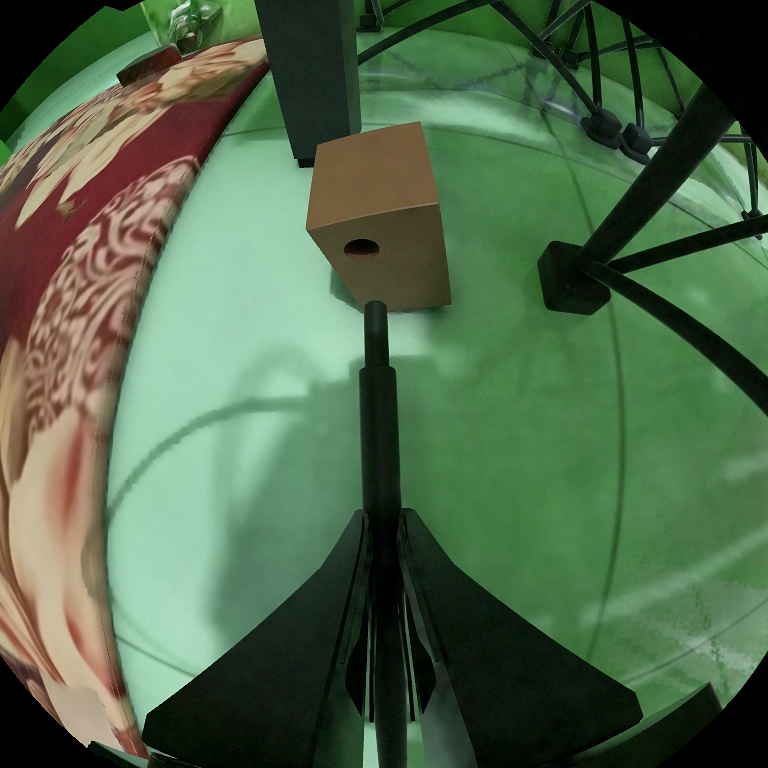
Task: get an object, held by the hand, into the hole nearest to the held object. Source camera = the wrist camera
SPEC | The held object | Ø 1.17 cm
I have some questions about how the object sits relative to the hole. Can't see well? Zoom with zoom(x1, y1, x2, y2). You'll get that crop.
zoom(270, 210, 480, 420)
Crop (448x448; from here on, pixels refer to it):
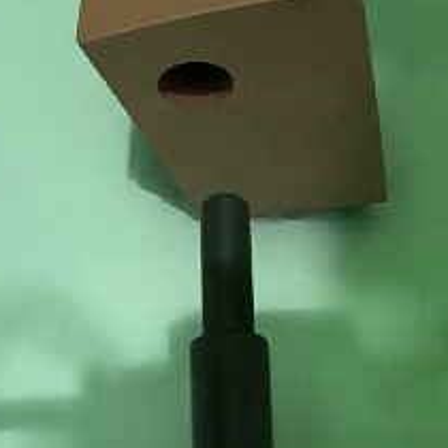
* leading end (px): [224, 202]
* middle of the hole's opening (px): [195, 85]
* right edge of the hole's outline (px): [234, 84]
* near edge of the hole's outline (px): [194, 61]
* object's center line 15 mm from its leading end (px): [227, 292]
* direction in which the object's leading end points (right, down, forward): [-0.04, -0.97, 0.22]
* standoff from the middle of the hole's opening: 22.0 mm
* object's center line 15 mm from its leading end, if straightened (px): [227, 291]
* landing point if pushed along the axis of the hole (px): [220, 90]
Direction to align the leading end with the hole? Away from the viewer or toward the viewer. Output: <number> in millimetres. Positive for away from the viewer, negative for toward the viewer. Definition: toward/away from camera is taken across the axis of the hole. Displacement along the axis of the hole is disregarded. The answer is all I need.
-1.8
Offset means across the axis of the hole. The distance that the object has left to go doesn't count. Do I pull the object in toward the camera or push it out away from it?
Pull it in toward the camera, 1.8 mm.
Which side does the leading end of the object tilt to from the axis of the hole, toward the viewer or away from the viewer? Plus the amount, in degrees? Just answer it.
toward, 1°
